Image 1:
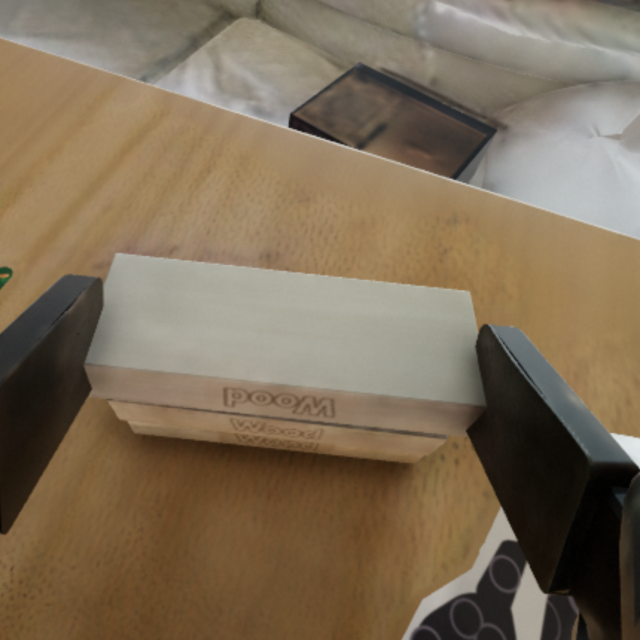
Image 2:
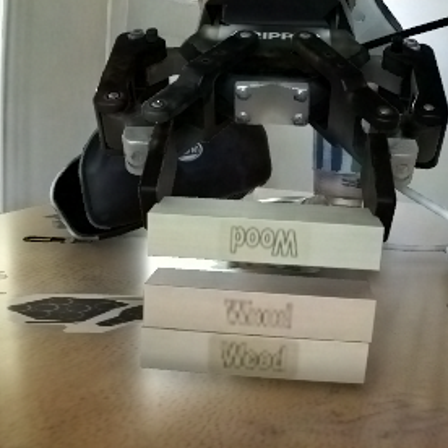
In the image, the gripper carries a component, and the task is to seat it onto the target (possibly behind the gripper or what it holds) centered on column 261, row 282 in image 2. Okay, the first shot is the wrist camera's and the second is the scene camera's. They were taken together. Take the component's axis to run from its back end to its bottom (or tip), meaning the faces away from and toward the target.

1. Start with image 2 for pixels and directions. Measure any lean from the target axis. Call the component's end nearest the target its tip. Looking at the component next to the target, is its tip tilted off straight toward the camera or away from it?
Its tip is tilted off away from the camera.

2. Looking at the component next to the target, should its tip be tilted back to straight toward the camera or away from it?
Its tip should be tilted back toward the camera.

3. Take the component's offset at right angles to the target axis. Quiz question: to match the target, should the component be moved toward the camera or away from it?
Toward it

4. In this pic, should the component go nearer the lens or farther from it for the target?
Nearer
